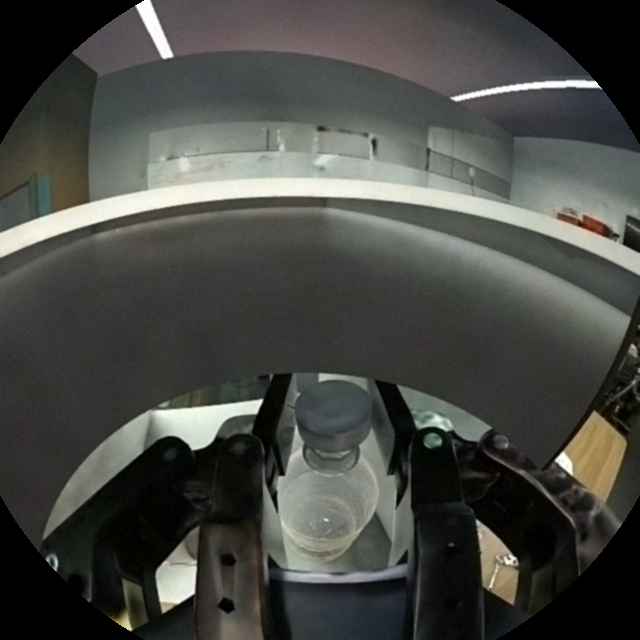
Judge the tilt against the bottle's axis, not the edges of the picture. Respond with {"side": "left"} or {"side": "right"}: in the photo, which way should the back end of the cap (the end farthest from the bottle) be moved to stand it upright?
{"side": "right"}
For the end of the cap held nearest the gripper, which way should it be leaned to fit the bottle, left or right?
right
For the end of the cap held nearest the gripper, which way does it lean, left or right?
left
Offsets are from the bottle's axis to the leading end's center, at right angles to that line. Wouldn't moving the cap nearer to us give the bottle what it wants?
No
